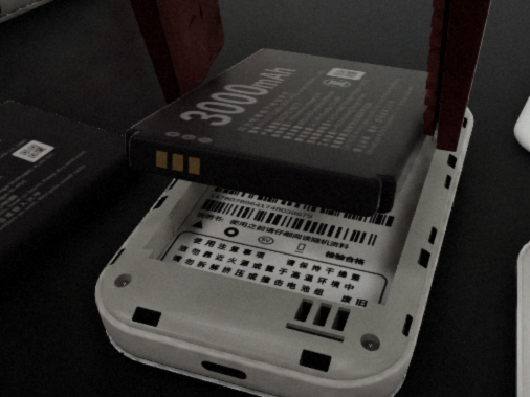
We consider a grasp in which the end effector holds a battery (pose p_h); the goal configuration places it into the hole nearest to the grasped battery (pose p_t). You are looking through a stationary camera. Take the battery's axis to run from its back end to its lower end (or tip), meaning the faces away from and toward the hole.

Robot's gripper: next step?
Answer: Tilt the battery's back end 4° to the left and 13° toward the viewer, pivoting on its lower end. Shift the battery 1 mm to the right and 5 mm away from the viewer. Then push it straight in.
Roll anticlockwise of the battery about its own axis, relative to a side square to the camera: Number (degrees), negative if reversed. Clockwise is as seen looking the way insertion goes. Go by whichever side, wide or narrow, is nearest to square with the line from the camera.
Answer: -14
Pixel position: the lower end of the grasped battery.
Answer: (307, 129)
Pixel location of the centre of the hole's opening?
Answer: (312, 173)
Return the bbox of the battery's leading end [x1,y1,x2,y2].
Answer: [116, 72, 444, 223]
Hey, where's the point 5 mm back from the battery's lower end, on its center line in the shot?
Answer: (309, 106)
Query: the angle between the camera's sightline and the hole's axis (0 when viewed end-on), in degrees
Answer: 55
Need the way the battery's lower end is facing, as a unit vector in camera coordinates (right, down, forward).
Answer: [-0.07, 0.90, 0.42]
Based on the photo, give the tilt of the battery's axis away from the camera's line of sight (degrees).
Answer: 71
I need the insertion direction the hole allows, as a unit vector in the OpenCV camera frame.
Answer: [0.01, 0.79, 0.61]
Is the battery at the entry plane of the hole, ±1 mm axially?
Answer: No
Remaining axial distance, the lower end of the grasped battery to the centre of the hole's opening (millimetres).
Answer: 15 mm
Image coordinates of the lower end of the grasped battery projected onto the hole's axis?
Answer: (314, 118)
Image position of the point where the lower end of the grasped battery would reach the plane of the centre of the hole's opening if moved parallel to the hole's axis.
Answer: (306, 185)
